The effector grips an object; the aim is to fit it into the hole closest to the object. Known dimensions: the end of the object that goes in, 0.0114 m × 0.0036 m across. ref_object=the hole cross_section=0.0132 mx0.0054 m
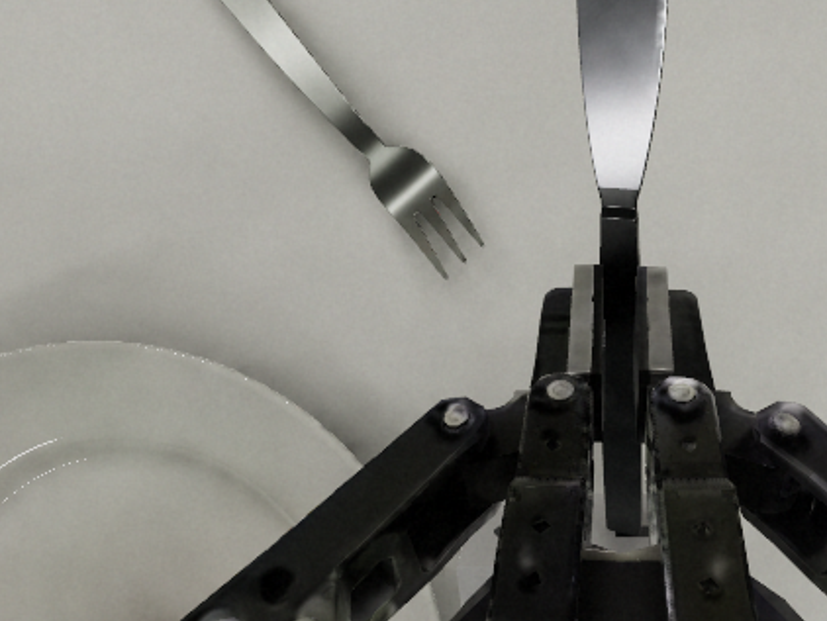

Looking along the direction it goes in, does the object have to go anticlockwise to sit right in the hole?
Yes
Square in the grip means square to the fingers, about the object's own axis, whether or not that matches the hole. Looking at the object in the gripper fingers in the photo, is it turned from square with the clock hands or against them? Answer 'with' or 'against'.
with
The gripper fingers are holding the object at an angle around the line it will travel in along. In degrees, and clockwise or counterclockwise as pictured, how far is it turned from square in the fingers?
12 degrees, clockwise
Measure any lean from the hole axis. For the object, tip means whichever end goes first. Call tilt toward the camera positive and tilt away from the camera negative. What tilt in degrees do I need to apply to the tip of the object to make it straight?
+10°
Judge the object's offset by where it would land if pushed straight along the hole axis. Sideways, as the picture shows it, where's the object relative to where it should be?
Too far left
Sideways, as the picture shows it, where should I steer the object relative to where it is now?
Further right
